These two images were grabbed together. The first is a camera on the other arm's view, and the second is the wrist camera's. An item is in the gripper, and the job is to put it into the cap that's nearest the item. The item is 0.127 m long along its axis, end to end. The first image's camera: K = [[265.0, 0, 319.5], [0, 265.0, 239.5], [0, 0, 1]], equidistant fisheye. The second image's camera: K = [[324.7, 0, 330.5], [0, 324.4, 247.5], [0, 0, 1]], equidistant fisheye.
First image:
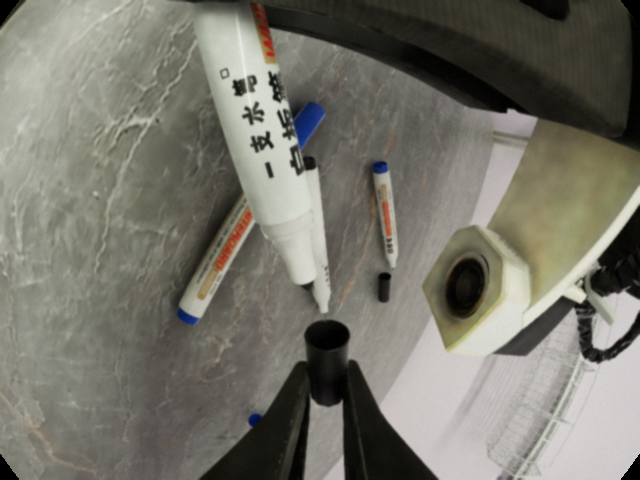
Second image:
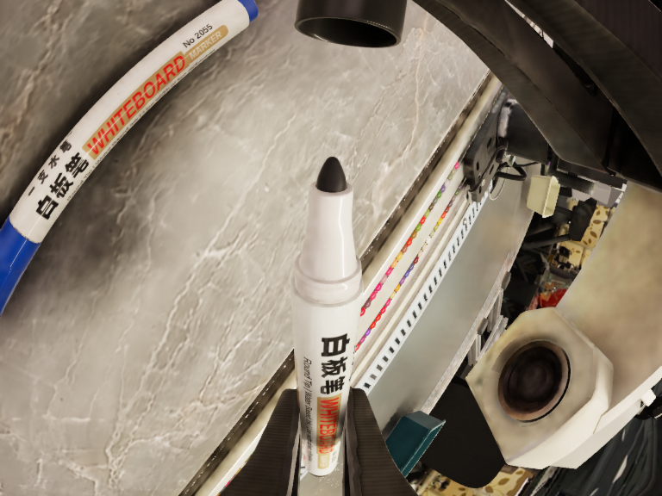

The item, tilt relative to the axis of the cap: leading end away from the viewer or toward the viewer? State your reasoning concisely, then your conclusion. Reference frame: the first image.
If it were straight, the item would be seen about 55° from end-on
It's seen about 50° from end-on
Its rear end leans 55 - 50 = 5° toward the viewer, so its leading end points away from the viewer
Answer: away
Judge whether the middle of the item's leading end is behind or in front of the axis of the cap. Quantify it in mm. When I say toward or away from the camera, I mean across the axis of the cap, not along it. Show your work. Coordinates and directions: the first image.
The first image: leading end at (309, 290), cap at (327, 334)
The second image: leading end at (332, 156), cap at (347, 34)
Let g be the gap along the axis, d the offset away from the first image's camera, and s the offset to the right in the first image
s ≈ -4.6 mm
In the first image it looks 11.8 mm out along the axis: 0.71 g + 0.7 d + 0.03 s = 11.8
In the second image it looks 0.6 mm across the axis (right is positive): -1.0 d - 0.01 s = 0.6
Solving: g = 17.4 mm, d = -0.6 mm
Answer: in front, 0.6 mm
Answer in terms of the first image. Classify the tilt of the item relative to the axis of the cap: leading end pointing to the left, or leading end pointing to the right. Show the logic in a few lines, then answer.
Leading end at (309, 290)
50 mm back along its center line: (248, 92)
If it were straight, that would be at (300, 85)
The difference has a component of 48.4 px to the left
At about 4.93 px/mm, that's 48.4 / 4.93 = 9.8 mm
Its rear end leans asin(9.8 / 50) = 11° that way, so its leading end points to the right
Answer: right
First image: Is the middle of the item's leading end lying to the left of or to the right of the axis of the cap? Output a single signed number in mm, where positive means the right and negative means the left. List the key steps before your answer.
Leading end at (309, 290), cap at (327, 334)
Gap along the axis ≈ 17.4 mm
Pushed straight in, it lands at (312, 336)
Its miss has a component of 15.1 px to the left
Scale that way ≈ 3.29 px/mm
Offset = 15.1 / 3.29 = 4.6 mm
Answer: -4.6
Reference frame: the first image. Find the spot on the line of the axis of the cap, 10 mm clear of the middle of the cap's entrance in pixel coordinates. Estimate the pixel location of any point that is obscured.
(326, 309)
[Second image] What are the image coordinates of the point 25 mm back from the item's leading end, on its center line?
(327, 287)
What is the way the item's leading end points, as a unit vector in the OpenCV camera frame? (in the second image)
[0.04, -0.83, -0.55]
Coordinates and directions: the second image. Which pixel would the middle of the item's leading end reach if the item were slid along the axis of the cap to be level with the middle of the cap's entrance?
(350, 42)
